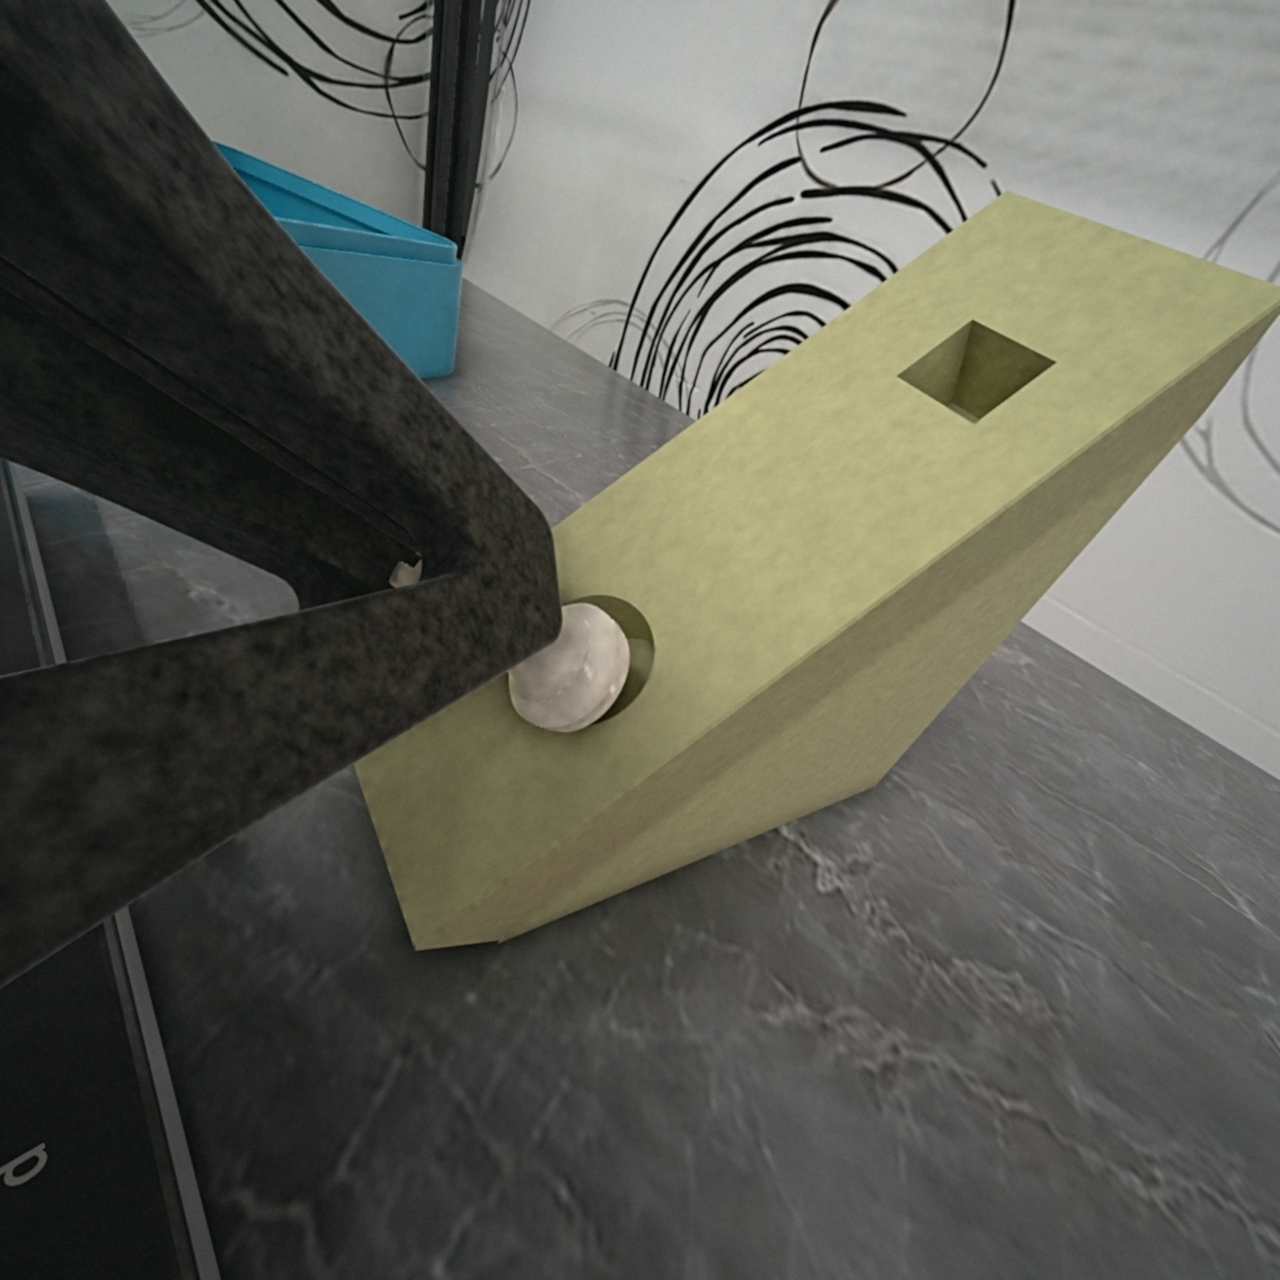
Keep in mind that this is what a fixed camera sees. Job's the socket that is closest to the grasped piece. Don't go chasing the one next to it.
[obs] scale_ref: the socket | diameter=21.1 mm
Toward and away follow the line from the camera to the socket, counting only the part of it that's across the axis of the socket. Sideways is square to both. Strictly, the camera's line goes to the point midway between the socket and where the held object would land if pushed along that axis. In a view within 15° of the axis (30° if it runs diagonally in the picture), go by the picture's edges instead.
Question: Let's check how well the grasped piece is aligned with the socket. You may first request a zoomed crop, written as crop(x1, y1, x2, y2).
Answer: crop(390, 520, 770, 900)
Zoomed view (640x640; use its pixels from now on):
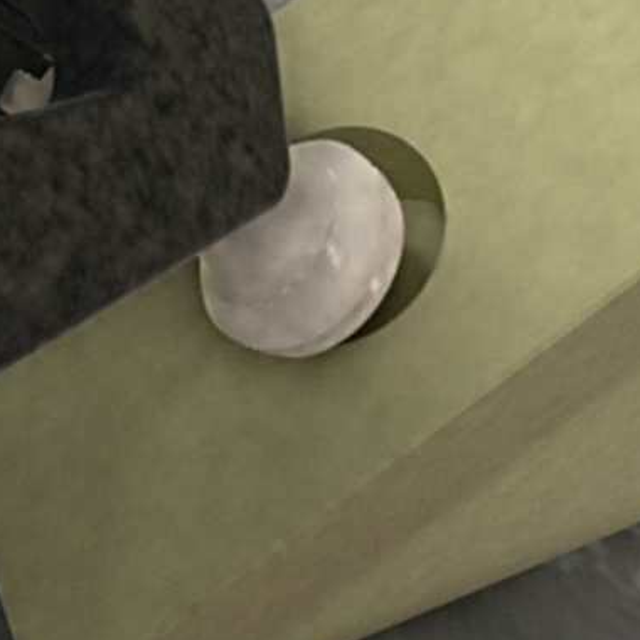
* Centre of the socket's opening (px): (330, 231)
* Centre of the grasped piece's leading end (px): (320, 260)
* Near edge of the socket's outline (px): (409, 305)
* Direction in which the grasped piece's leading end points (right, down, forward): [0.54, 0.44, 0.72]
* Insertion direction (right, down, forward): [0.29, 0.40, 0.87]
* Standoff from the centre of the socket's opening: 3 mm
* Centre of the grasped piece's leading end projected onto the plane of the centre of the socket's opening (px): (331, 270)
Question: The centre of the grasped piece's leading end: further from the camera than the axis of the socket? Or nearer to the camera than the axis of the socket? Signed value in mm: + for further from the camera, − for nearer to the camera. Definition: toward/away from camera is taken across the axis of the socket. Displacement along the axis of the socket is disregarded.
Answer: -3
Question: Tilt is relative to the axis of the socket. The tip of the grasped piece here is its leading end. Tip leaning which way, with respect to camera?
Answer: Toward the camera.
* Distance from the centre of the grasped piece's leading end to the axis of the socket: 4 mm
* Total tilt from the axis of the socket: 16.5°
